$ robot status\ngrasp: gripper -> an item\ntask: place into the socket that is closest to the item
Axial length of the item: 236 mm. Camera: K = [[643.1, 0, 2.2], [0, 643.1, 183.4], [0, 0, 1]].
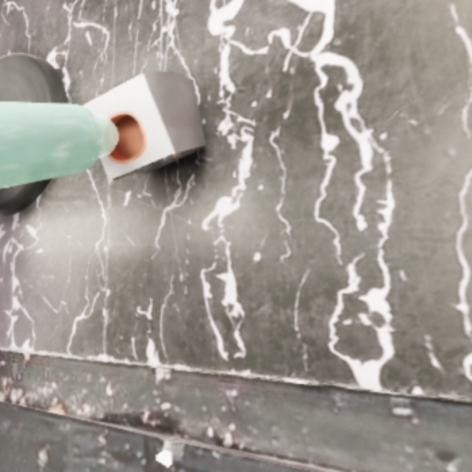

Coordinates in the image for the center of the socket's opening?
(122, 137)

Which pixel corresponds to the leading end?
(104, 136)

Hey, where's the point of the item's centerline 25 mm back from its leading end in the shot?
(82, 138)

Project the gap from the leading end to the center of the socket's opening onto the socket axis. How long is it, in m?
0.0028 m

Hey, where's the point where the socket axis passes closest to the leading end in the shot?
(119, 138)

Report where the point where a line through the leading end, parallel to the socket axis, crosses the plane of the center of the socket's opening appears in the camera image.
(107, 135)

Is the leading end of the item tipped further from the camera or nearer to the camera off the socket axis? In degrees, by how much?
further, 7°

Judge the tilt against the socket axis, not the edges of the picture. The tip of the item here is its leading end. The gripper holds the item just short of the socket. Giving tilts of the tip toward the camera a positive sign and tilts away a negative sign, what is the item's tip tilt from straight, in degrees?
-7°

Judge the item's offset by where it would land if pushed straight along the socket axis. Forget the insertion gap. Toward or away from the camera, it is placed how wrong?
Too far away from the camera

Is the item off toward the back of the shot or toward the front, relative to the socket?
Toward the back

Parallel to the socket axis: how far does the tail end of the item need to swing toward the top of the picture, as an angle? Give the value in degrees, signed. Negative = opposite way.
-3

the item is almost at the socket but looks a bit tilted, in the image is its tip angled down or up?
its tip is angled down.
